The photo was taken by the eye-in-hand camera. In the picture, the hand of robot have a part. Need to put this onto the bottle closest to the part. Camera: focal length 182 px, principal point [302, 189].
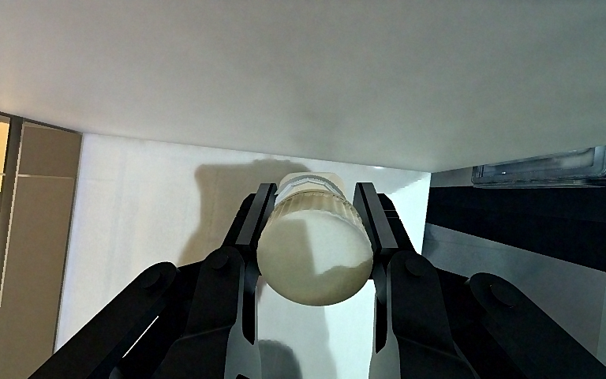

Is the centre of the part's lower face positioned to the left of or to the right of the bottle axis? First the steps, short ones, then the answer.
Leading end at [314, 233], bottle at [308, 215]
Gap along the axis ≈ 7.6 mm
Pushed straight on, it lands at [314, 229]
Its miss has a component of 6.0 px to the right
Scale that way ≈ 2.09 px/mm
Offset = 6.0 / 2.09 = 2.9 mm
=> Right

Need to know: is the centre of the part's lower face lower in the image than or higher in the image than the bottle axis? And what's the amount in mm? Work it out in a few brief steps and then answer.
Leading end at [314, 233], bottle at [308, 215]
Gap along the axis ≈ 7.6 mm
Pushed straight on, it lands at [314, 229]
Its miss has a component of 14.8 px toward the bottom of the picture
Scale that way ≈ 2.1 px/mm
Offset = 14.8 / 2.1 = 7.0 mm
=> 7.0 mm lower

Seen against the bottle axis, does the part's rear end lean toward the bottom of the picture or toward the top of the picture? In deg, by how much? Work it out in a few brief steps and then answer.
Leading end at [314, 233]
10 mm back along its center line: [314, 247]
If it were straight, that would be at [314, 239]
The difference has a component of 8.1 px toward the bottom of the picture
At about 2.63 px/mm, that's 8.1 / 2.63 = 3.1 mm
Its rear end leans asin(3.1 / 10) = 18° that way, so its leading end points toward the top of the picture
=> 18 degrees down

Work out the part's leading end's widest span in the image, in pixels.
95

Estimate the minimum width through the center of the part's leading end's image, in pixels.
82

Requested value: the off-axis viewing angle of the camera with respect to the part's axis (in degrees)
31

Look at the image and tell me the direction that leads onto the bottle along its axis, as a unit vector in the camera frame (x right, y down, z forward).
[0.07, 0.01, 1.00]

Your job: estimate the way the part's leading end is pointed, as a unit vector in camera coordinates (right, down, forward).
[0.09, -0.30, 0.95]

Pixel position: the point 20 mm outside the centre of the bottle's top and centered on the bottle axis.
[307, 222]
